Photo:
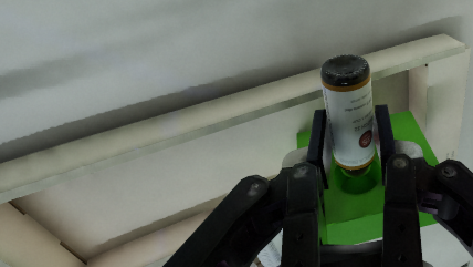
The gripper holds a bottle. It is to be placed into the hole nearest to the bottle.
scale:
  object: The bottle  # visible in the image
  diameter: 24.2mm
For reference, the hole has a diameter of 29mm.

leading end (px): [355, 165]
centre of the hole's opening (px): [356, 173]
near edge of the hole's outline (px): [359, 194]
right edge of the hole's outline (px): [380, 169]
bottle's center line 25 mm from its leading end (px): [352, 135]
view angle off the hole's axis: 39.3°
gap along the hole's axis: 4.3 mm
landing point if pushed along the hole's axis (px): [356, 170]
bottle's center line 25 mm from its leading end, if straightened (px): [351, 135]
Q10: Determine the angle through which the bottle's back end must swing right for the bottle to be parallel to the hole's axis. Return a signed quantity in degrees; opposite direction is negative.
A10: -1.2
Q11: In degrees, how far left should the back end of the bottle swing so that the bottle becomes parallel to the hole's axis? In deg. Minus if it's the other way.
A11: 1.2
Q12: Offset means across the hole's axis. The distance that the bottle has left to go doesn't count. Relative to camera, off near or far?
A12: Far
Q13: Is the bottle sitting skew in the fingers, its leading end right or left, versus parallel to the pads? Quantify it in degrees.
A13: 0.6° left
